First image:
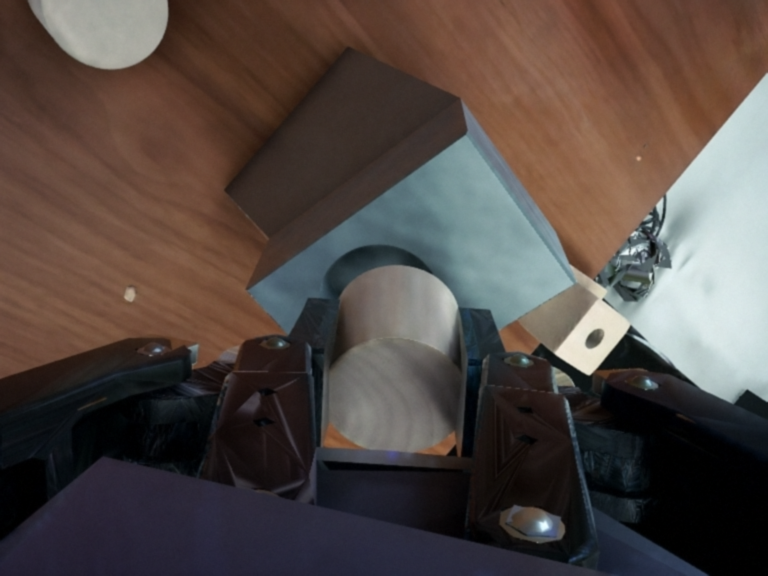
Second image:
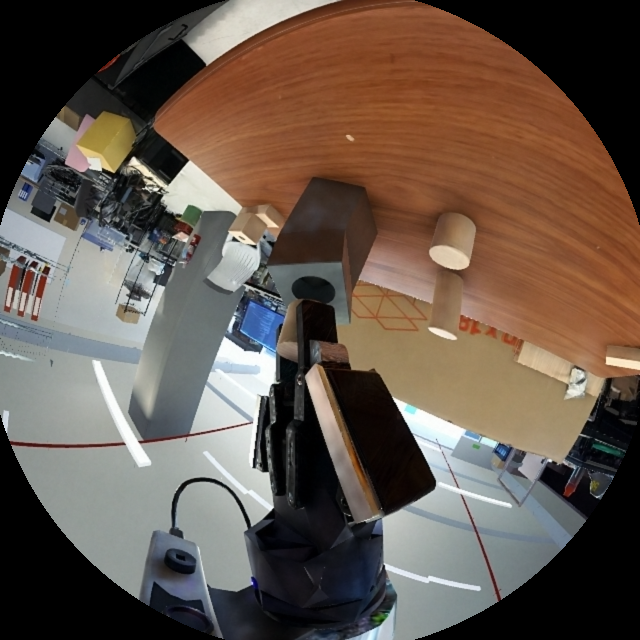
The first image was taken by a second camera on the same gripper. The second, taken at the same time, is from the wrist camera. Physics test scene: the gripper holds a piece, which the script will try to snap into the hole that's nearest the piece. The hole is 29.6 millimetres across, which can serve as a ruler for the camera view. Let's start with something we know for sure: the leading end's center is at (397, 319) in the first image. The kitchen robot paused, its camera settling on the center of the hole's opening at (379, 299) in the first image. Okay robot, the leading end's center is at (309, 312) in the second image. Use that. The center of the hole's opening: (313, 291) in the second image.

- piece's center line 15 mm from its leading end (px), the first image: (395, 356)
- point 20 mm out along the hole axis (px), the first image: (375, 340)
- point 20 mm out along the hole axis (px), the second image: (308, 316)
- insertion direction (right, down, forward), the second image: [0.13, -0.83, 0.54]
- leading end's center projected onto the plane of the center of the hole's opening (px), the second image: (312, 296)
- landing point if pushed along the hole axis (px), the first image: (398, 293)

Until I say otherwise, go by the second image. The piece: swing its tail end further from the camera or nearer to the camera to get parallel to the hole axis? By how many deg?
1.0° further

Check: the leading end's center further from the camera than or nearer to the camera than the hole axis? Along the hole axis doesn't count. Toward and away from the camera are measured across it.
further

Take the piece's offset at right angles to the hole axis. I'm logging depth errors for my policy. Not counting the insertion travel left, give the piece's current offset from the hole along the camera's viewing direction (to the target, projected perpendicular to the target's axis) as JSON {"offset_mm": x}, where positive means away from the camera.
{"offset_mm": 5}
